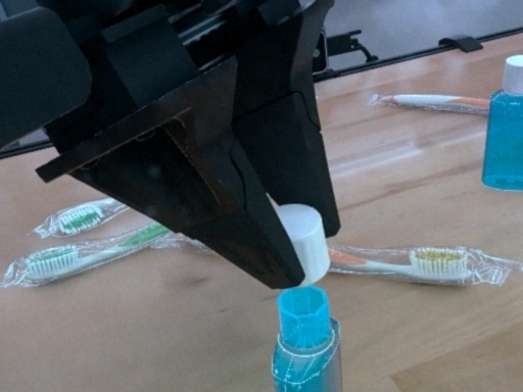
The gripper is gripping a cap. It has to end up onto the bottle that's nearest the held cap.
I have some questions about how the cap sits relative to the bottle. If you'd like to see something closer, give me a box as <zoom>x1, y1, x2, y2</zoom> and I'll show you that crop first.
<zoom>210, 220, 370, 380</zoom>
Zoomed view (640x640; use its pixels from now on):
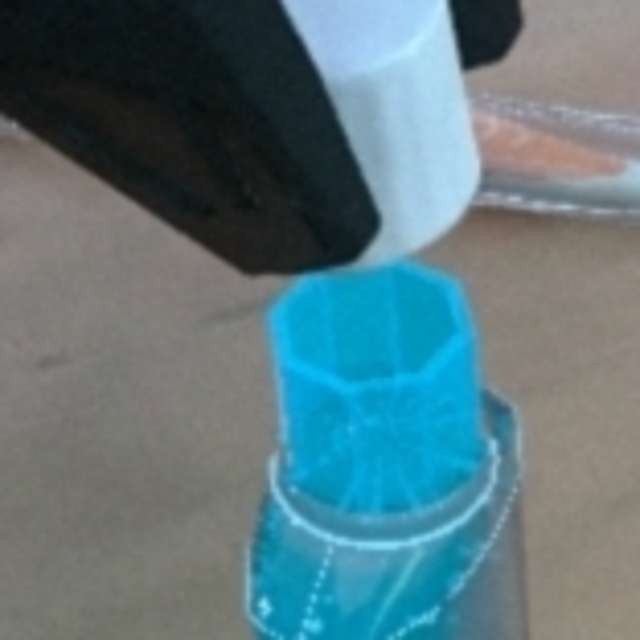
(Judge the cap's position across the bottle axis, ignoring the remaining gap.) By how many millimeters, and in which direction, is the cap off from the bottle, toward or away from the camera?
1 mm away from the camera
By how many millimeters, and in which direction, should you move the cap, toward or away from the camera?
1 mm toward the camera
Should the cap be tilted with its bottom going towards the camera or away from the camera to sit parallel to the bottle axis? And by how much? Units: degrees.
Away, 1 degree
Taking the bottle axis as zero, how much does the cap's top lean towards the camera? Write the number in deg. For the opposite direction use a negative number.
-1
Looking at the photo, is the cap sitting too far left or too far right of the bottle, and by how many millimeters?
Too far left, 1 mm
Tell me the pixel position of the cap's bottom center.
(341, 187)
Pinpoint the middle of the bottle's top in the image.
(371, 322)
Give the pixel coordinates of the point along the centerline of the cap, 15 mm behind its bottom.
(312, 38)
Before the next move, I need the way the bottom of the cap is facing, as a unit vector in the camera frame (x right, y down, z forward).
[0.19, 0.85, 0.49]
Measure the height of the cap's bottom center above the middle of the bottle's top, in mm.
14 mm
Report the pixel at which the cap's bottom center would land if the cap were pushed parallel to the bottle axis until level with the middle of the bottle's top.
(353, 316)
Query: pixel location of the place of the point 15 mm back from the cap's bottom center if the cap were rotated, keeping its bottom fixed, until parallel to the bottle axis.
(328, 37)
